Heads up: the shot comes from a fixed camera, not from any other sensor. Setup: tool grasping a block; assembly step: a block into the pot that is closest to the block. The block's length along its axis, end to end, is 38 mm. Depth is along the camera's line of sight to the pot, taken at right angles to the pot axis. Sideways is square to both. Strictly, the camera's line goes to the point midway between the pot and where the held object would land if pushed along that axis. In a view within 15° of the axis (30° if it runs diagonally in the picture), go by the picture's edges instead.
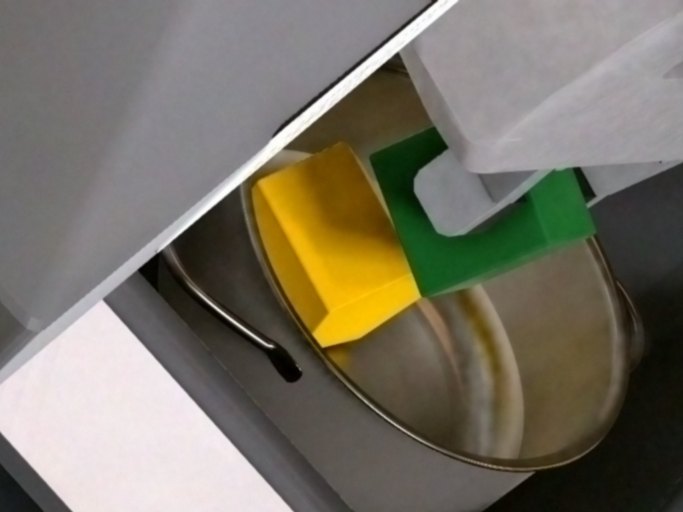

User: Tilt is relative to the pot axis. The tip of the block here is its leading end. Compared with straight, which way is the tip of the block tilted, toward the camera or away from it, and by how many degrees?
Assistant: Toward the camera, 7°
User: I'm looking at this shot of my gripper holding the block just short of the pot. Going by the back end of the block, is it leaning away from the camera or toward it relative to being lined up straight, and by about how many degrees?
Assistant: Away from the camera, 7°
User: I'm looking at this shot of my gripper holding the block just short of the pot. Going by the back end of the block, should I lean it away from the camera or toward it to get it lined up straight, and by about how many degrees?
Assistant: Toward the camera, 7°
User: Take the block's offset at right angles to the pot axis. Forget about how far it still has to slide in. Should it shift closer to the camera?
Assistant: No
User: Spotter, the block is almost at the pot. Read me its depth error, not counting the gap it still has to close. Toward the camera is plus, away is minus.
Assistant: +14 mm
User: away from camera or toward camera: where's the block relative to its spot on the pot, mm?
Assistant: toward camera, 14 mm
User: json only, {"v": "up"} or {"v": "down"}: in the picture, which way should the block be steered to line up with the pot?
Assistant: {"v": "down"}
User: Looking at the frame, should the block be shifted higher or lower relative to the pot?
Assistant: Lower
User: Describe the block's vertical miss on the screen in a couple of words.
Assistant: Too far up
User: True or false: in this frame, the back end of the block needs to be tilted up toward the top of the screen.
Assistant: True
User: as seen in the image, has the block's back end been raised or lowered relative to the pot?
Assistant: it's been lowered.
